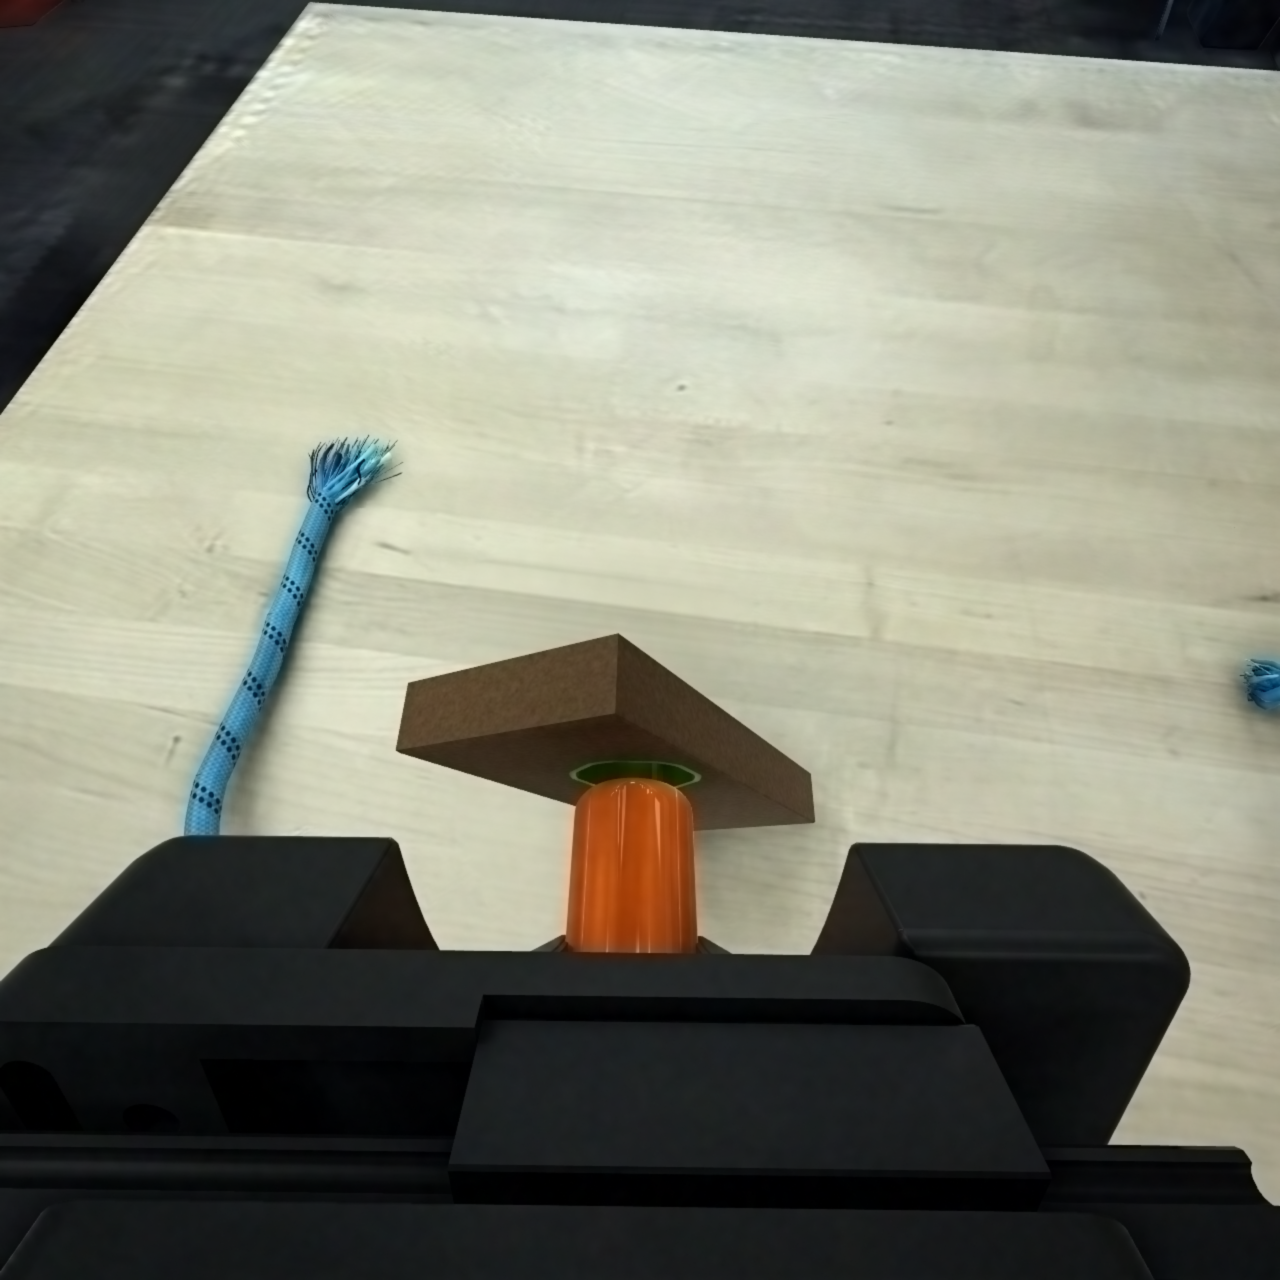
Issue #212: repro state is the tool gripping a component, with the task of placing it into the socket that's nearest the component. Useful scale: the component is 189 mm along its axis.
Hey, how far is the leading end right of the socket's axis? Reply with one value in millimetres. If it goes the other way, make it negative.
-0.2

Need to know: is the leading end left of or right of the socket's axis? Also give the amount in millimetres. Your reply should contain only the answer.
left, 0.2 mm

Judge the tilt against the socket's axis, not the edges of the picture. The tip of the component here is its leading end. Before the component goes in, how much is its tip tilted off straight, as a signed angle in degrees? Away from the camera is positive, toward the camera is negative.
+10°

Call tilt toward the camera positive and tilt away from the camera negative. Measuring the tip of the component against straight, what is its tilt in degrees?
-10°
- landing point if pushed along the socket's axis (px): (634, 758)
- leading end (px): (634, 792)
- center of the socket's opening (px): (635, 776)
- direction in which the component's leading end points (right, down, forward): [0.01, -0.81, 0.58]
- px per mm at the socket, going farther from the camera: 0.8

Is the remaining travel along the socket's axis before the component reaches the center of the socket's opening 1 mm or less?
no
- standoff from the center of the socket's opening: 8.9 mm

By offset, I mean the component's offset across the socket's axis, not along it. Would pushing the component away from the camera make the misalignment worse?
No

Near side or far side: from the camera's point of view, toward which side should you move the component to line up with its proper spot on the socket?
Far side
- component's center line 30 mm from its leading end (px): (631, 919)
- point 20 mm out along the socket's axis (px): (633, 849)
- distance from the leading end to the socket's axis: 20.4 mm
